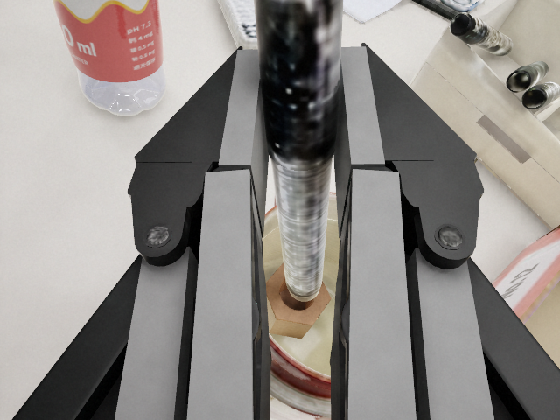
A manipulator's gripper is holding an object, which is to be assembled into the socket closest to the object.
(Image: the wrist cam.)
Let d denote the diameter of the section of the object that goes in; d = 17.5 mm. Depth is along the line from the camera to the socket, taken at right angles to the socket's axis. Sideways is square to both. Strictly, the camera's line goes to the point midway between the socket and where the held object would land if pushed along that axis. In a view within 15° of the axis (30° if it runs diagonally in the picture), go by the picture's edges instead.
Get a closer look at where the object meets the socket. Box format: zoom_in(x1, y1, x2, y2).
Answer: zoom_in(260, 210, 380, 330)
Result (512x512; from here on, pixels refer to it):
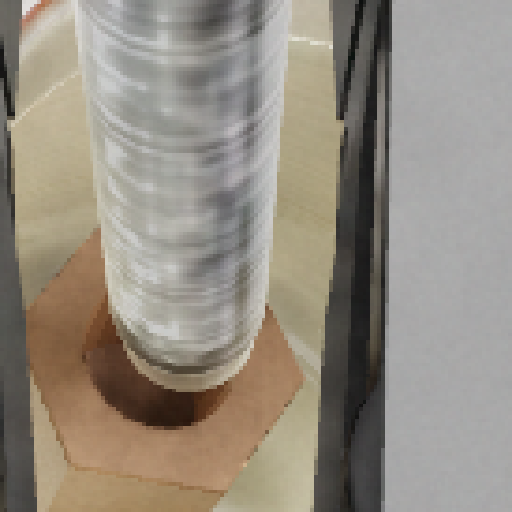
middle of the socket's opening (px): (161, 350)
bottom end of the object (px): (188, 332)
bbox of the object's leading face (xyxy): [124, 272, 252, 394]
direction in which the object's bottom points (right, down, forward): [0.06, 0.56, 0.83]
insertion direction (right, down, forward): [-0.17, 0.55, 0.82]
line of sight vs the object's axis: 22 degrees
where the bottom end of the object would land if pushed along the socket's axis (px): (168, 365)
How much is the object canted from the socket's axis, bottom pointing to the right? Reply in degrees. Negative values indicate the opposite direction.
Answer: +12
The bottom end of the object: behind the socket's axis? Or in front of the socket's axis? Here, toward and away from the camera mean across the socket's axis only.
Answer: in front
